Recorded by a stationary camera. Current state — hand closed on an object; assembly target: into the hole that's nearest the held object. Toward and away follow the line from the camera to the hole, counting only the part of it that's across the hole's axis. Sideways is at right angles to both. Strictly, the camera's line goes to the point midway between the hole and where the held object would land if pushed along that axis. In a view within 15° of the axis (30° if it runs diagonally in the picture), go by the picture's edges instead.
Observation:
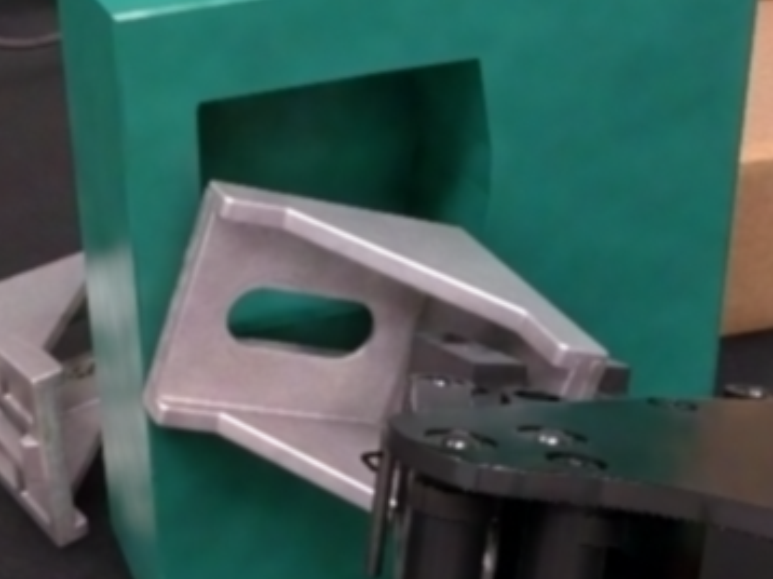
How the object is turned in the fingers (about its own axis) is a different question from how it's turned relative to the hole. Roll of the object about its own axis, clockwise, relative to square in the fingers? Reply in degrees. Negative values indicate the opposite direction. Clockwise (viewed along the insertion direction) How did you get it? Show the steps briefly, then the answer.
Across its leading end, its midline runs from (292, 330) to (308, 281)
Square in the fingers, that would run from (294, 331) to (306, 281)
So it's rolled about 5° clockwise
Answer: 5
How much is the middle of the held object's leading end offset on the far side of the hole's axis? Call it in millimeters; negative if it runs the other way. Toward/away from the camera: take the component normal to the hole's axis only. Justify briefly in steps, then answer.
Leading end at (300, 306), hole at (349, 199)
Gap along the axis ≈ 0.5 mm
Pushed straight in, it lands at (299, 305)
Its miss has a component of 46.8 px farther from the camera
Scale that way ≈ 5.93 px/mm
Offset = 46.8 / 5.93 = 7.9 mm
Answer: 7.9
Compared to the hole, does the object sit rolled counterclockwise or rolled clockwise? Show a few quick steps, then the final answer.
Across its leading end, its midline runs from (292, 330) to (308, 281)
Matched to the hole, that would run from (301, 330) to (299, 282)
So it's rolled about 20° clockwise
Answer: Clockwise
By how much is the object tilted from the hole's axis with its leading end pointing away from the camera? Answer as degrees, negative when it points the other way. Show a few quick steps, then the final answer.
If it were straight, the object would be seen about 34° from end-on
It's seen about 34° from end-on
Its back end leans 34 - 34 = 0°
Answer: 0
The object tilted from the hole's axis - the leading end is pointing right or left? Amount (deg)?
0°
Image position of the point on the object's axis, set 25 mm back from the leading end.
(367, 393)
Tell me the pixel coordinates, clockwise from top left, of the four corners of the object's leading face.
(192, 264), (419, 298), (401, 345), (177, 315)
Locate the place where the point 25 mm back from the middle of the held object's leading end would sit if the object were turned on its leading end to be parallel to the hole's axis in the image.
(369, 392)
